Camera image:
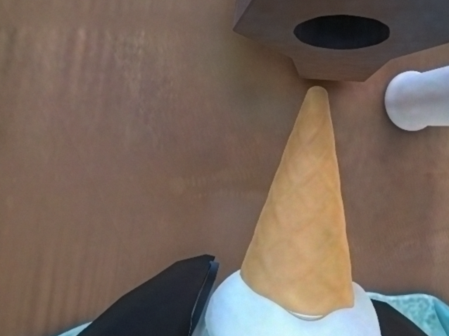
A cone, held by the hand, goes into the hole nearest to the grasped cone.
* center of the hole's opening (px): [340, 34]
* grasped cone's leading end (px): [318, 86]
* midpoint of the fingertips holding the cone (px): [280, 326]
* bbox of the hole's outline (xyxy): [293, 14, 389, 49]
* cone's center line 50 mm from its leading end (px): [296, 270]
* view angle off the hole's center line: 69.8°
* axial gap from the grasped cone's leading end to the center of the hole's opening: 11 mm
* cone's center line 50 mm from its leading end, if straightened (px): [301, 260]
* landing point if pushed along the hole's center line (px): [321, 47]
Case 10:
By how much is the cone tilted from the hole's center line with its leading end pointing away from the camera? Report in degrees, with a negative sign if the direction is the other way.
8.0
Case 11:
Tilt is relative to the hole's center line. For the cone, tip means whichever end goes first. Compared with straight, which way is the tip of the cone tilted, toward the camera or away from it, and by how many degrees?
Away from the camera, 8.0°
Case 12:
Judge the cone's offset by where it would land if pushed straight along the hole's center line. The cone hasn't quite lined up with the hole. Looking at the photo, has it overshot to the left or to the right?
It has overshot to the left.
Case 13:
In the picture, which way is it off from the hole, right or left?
left
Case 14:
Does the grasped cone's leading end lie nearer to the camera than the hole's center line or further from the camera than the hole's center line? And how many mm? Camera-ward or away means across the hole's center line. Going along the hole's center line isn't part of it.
further, 11 mm
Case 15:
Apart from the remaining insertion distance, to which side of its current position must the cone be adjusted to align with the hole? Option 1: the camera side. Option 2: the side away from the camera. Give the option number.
1
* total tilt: 8.0°
